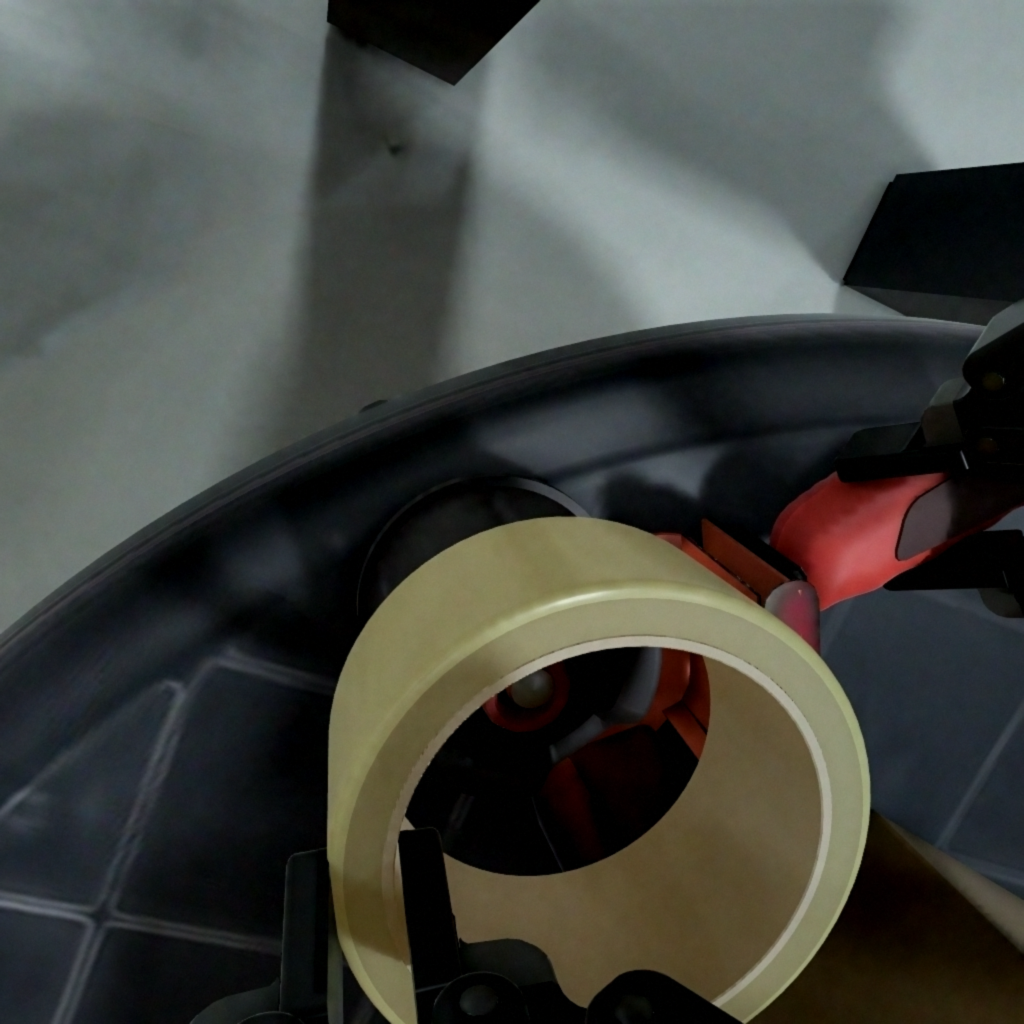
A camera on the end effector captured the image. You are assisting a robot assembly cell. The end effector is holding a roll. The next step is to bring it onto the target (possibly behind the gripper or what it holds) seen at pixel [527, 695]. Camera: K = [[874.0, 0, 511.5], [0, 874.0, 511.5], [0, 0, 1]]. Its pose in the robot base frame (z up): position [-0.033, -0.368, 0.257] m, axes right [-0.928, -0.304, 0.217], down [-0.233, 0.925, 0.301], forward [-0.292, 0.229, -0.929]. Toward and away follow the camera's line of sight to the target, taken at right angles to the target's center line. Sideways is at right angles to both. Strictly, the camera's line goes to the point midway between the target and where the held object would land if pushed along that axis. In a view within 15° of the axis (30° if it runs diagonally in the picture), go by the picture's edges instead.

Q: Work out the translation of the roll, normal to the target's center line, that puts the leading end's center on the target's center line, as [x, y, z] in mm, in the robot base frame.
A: [-1.5, 4.7, 0.0]
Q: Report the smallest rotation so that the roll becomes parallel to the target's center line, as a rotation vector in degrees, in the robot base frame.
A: [-4, -3, 0]
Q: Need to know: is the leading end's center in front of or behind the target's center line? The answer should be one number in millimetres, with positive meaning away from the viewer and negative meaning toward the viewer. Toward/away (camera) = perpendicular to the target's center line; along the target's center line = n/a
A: -4.5
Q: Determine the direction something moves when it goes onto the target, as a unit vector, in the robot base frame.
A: [0.00, 0.00, -1.00]
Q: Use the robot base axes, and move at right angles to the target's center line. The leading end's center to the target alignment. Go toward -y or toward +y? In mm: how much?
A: +y, 4.7 mm
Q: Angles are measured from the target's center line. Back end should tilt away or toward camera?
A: away
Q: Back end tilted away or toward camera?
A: toward
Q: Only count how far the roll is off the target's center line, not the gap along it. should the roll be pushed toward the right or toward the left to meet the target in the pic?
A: toward the left
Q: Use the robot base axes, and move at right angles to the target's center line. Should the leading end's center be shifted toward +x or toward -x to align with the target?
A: -x
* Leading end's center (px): (551, 725)
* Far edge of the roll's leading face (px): (628, 888)
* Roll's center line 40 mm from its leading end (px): (603, 826)
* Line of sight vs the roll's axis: 30°
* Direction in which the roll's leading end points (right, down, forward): [-0.19, -0.23, 0.95]
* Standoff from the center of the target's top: 22.9 mm
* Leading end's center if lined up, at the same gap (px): (550, 744)
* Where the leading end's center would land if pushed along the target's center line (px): (527, 677)
